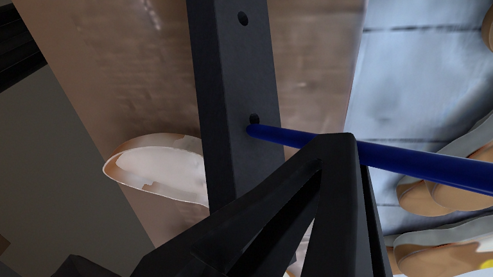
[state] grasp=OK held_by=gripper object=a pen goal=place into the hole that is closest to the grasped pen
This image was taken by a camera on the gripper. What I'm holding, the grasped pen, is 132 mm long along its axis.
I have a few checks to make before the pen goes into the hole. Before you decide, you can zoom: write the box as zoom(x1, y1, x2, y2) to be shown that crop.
zoom(210, 90, 310, 190)
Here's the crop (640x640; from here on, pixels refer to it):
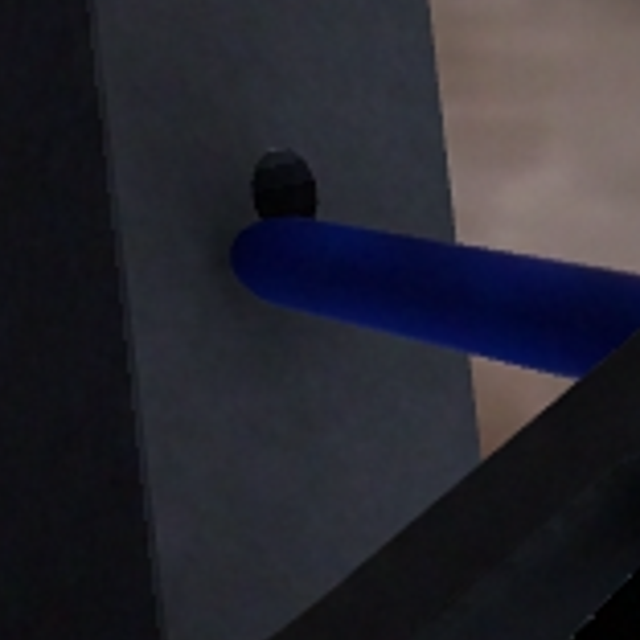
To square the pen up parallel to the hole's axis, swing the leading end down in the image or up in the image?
Down
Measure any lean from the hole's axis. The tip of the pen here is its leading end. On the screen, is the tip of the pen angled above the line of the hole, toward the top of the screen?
Yes
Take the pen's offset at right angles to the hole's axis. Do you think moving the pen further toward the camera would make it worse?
Yes
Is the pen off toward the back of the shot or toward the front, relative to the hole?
Toward the front
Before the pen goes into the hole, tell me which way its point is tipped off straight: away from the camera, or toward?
Away
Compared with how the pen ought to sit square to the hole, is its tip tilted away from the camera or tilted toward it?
Away from the camera
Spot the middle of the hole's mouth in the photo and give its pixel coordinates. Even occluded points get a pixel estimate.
[285, 193]
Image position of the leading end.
[258, 255]
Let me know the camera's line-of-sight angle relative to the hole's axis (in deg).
46
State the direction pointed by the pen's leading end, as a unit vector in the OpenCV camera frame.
[-0.54, -0.14, 0.83]
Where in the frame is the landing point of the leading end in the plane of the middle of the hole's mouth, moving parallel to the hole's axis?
[233, 259]
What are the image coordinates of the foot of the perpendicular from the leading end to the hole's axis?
[310, 188]
